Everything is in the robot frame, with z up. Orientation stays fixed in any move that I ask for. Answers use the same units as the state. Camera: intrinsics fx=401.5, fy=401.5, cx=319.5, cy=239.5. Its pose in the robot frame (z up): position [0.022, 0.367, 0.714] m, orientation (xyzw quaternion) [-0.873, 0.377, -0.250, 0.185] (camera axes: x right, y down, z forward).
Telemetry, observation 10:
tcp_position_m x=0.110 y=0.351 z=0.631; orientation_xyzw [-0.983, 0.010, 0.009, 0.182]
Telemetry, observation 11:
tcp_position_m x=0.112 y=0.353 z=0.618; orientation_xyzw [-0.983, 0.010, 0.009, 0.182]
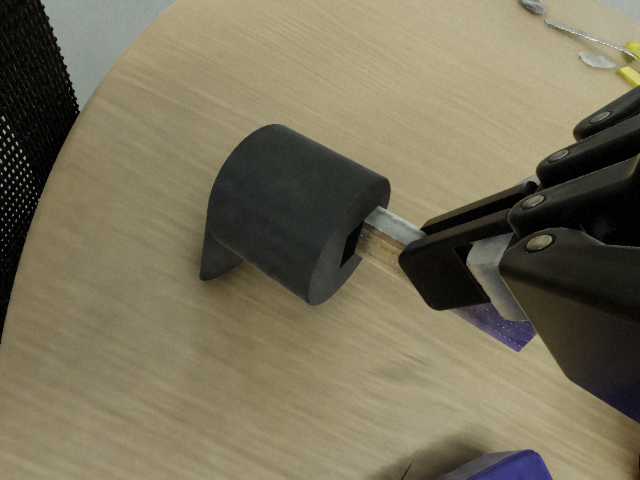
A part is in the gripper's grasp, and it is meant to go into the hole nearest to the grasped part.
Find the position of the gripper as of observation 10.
x=0.110 y=0.351 z=0.631
